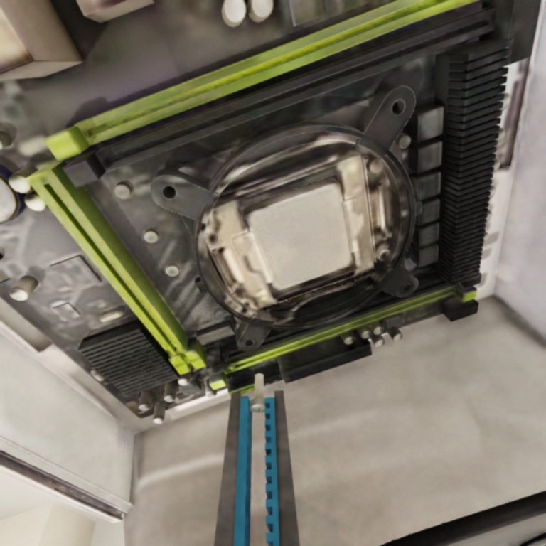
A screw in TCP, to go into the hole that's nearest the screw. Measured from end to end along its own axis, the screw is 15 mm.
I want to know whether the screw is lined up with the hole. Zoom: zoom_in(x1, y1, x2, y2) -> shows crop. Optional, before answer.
zoom_in(190, 310, 300, 420)
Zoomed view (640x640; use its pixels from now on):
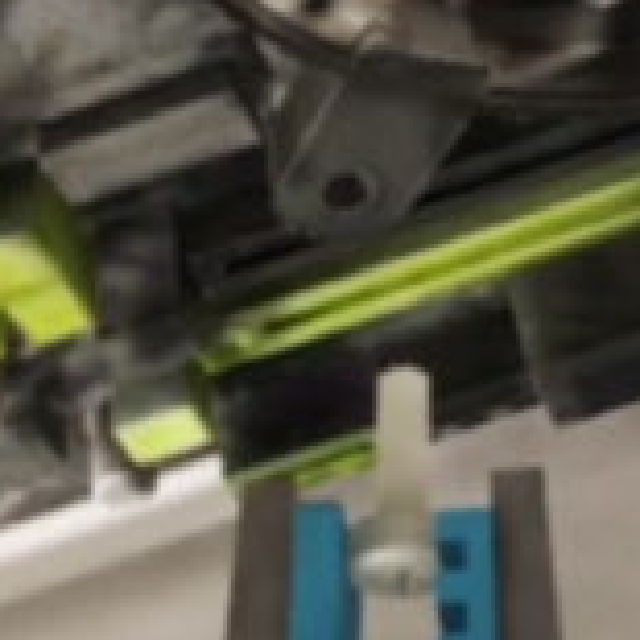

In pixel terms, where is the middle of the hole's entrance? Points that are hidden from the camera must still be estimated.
(346,194)

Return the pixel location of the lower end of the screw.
(403,376)

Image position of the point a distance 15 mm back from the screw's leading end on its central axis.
(402,578)

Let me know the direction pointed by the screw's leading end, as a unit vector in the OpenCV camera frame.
[-0.03, -0.69, 0.73]

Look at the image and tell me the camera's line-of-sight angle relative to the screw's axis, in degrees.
61.8°

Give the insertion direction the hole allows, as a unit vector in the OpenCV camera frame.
[-0.18, -0.56, 0.81]

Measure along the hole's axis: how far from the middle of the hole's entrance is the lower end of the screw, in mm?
17 mm

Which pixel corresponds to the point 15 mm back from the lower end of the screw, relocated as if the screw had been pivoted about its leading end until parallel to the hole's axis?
(434,558)

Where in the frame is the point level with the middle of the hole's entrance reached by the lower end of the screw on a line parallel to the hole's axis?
(374,204)

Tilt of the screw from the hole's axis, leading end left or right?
right

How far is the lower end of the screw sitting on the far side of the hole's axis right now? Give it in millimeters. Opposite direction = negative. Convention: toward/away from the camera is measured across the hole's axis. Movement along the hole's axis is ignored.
2

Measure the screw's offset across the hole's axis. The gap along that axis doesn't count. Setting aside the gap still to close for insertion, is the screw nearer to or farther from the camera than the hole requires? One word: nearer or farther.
farther

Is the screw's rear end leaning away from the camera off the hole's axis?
yes

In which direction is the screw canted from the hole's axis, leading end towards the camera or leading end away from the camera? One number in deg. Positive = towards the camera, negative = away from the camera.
8.4
